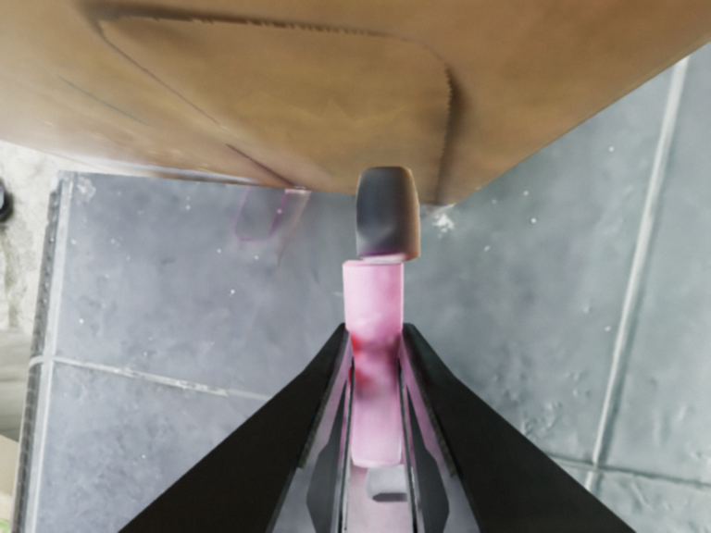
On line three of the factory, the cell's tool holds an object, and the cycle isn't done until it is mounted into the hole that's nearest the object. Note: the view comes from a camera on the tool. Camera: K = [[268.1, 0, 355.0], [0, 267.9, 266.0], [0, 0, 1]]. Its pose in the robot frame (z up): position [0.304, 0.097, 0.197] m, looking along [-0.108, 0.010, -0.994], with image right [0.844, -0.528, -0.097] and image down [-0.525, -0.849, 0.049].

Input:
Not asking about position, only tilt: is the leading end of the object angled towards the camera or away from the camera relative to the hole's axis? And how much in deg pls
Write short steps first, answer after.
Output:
Leading end at x=376, y=455
50 mm back along its center line: x=374, y=354
If it were straight, that would be at x=364, y=379
The difference has a component of 26.6 px away from the camera
At about 2.34 px/mm, that's 26.6 / 2.34 = 11.4 mm
Its back end leans asin(11.4 / 50) = 13° that way, so its leading end points towards the camera
Final answer: towards, 13°
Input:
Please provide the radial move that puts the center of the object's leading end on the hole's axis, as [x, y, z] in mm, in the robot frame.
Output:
[3.5, -5.7, 6.5]
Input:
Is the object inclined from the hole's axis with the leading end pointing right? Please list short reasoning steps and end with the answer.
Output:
Leading end at x=376, y=455
50 mm back along its center line: x=374, y=354
If it were straight, that would be at x=364, y=379
The difference has a component of 11.9 px right
At about 2.84 px/mm, that's 11.9 / 2.84 = 4.2 mm
Its back end leans asin(4.2 / 50) = 5° that way, so its leading end points left
Final answer: no
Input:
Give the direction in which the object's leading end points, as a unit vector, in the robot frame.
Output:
[-0.50, -0.83, -0.24]
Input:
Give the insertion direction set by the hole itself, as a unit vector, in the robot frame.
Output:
[-0.41, -0.78, -0.46]
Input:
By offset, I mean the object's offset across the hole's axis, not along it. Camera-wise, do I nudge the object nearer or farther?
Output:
nearer
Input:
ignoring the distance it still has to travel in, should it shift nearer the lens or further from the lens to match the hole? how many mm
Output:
nearer the lens, 7.9 mm
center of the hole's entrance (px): x=391, y=482
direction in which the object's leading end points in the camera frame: [0.04, 0.96, 0.29]
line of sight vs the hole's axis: 21°
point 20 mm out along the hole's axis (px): x=389, y=457
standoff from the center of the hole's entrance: 5.4 mm
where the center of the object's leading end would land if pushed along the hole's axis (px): x=377, y=462
